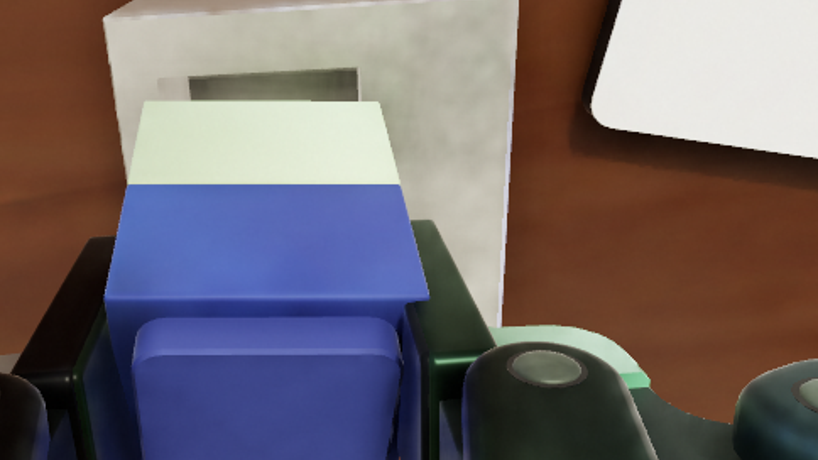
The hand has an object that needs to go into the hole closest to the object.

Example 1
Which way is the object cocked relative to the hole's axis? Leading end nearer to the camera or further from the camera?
Nearer

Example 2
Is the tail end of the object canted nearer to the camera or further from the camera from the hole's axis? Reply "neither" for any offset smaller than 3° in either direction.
Further

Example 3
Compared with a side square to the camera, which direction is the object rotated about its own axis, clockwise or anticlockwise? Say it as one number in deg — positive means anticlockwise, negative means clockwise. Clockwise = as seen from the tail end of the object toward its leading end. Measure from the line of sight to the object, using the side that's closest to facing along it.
-2

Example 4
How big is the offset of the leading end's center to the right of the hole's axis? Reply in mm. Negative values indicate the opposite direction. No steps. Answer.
0.5

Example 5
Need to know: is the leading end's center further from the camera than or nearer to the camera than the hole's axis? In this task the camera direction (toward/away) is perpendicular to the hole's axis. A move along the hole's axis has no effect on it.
Nearer

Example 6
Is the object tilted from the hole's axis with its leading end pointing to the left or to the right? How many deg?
Left, 9°

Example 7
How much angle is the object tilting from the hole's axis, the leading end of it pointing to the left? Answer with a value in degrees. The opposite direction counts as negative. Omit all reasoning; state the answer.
9

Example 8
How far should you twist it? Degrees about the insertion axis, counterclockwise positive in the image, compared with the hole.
+5

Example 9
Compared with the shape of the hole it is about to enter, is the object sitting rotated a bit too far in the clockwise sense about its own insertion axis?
Yes

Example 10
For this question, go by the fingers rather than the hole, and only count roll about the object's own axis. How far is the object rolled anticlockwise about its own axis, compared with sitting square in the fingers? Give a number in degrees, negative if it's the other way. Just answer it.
-4

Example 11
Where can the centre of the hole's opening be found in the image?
(264, 169)

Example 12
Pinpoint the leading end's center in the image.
(260, 196)

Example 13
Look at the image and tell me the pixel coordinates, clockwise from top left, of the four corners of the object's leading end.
(143, 99), (379, 100), (359, 277), (160, 277)

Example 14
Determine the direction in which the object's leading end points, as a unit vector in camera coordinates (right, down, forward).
[-0.02, -0.63, 0.78]

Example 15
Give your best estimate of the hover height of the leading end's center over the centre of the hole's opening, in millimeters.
16.9 mm

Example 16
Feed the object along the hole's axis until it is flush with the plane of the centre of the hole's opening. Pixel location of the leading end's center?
(269, 159)
